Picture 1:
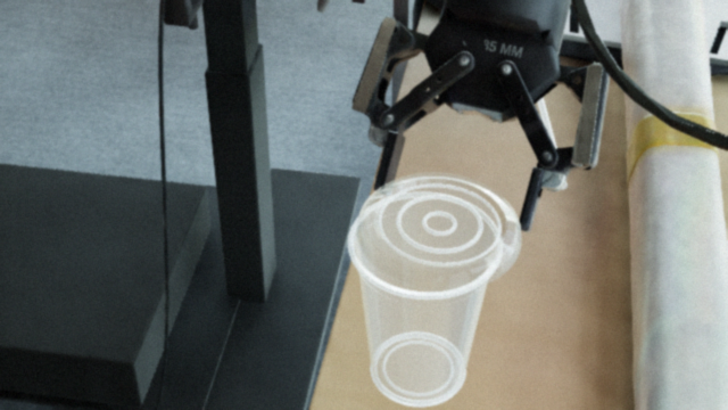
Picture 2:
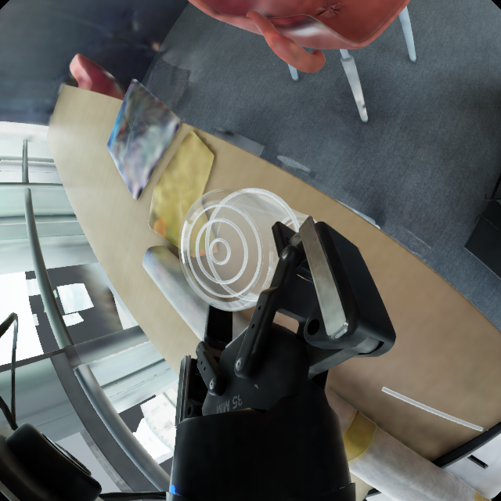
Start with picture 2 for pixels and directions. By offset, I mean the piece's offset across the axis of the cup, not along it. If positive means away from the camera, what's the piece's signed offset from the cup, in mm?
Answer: +11 mm
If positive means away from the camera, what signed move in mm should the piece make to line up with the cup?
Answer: -11 mm
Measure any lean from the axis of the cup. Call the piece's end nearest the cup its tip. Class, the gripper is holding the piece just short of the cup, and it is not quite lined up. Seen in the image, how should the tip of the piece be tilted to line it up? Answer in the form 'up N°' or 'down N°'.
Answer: down 2°
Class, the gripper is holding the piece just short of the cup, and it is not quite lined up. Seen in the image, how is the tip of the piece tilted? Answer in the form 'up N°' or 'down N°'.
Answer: up 2°
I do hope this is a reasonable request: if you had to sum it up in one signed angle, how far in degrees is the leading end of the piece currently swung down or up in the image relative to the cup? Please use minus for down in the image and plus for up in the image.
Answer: +2°
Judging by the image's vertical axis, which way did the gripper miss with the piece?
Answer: Down
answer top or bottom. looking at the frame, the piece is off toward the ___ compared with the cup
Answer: bottom
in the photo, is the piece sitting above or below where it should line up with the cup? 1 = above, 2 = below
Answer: 2
